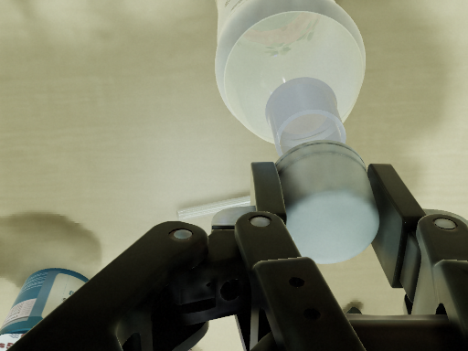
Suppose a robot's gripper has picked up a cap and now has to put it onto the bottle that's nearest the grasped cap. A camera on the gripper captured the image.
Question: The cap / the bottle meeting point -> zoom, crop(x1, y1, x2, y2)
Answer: crop(220, 60, 400, 240)
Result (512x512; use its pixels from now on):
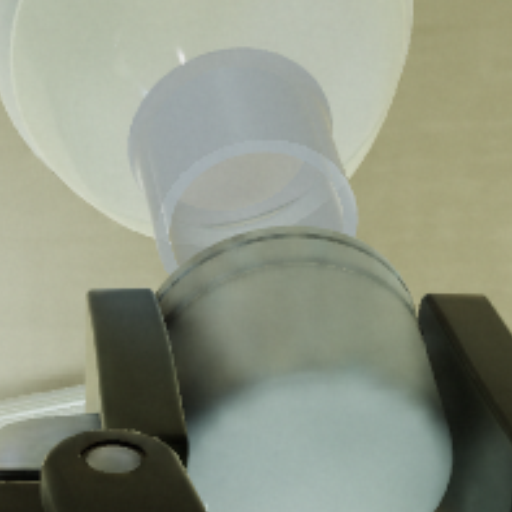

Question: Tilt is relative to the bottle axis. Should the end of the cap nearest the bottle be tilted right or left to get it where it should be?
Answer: left

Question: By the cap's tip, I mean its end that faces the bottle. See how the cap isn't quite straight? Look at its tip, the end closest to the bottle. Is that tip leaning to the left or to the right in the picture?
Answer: Right

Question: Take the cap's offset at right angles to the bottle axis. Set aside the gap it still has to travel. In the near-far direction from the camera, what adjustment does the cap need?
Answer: Move it nearer the camera.

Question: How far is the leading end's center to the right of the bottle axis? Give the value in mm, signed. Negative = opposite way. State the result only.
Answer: -1.5

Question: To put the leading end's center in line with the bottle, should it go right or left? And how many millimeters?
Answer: right, 1.5 mm

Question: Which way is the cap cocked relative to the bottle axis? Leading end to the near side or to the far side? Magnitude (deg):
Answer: near side, 1°
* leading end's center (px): (274, 338)
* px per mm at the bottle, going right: 8.2
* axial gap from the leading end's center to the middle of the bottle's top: 18.6 mm
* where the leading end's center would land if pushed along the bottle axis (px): (250, 252)
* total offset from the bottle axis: 3.3 mm
